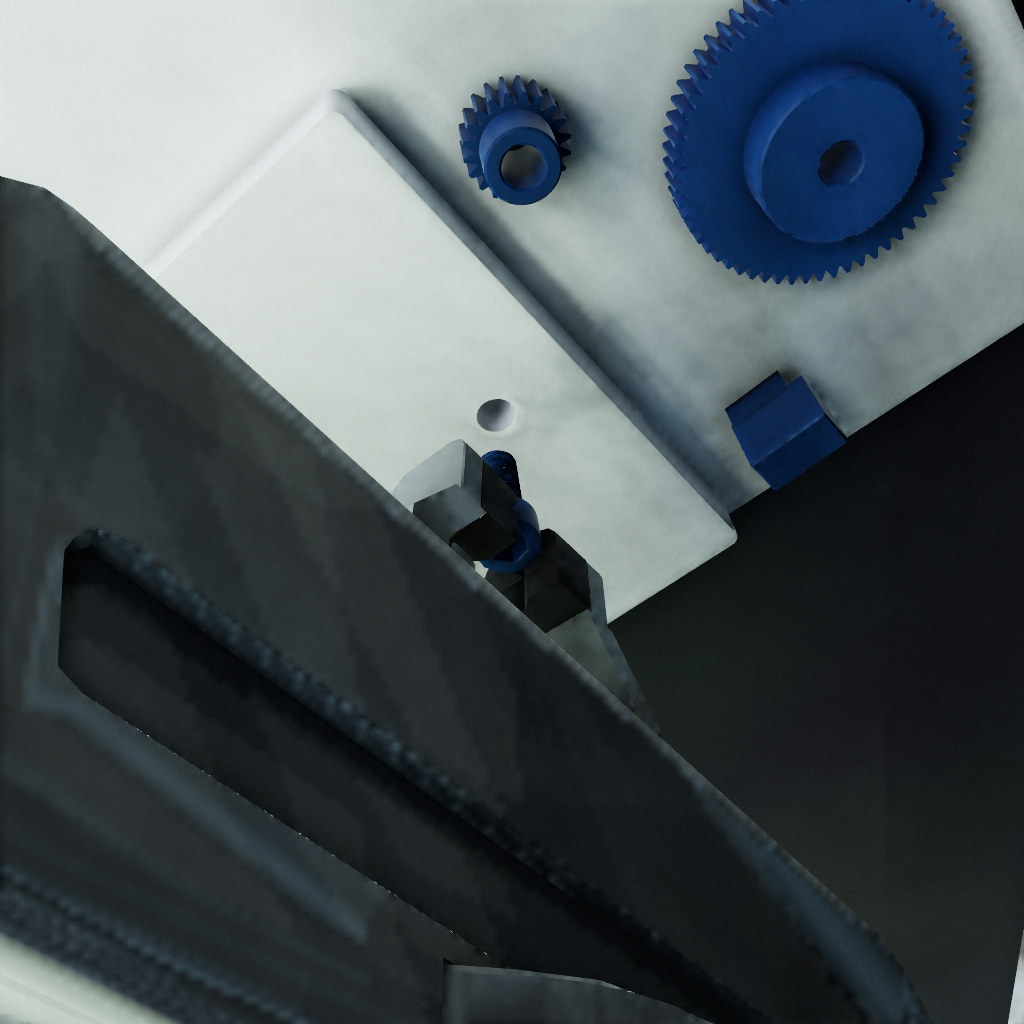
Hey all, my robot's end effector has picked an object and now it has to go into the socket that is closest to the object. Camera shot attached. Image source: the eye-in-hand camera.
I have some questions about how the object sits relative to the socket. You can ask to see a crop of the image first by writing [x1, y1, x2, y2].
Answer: [350, 330, 570, 550]
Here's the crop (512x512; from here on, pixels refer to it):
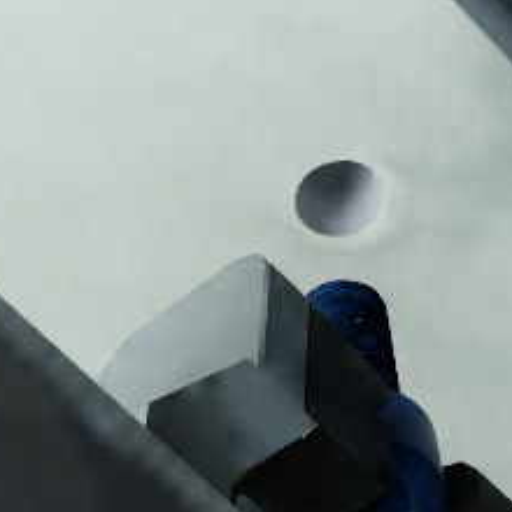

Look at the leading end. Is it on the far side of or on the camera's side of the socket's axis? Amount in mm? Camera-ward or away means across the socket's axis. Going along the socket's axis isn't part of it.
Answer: Camera's side, 8.5 mm

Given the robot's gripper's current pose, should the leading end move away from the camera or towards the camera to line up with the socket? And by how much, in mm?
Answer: Away, 8.5 mm

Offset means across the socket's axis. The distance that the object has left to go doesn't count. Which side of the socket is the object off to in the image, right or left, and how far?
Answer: Left, 1.8 mm

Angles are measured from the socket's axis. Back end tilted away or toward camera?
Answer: toward
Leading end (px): (341, 314)
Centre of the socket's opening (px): (340, 199)
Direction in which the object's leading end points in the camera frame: [-0.08, -0.57, 0.82]
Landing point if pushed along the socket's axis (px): (310, 132)
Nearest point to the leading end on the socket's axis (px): (374, 384)
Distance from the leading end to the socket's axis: 8.6 mm
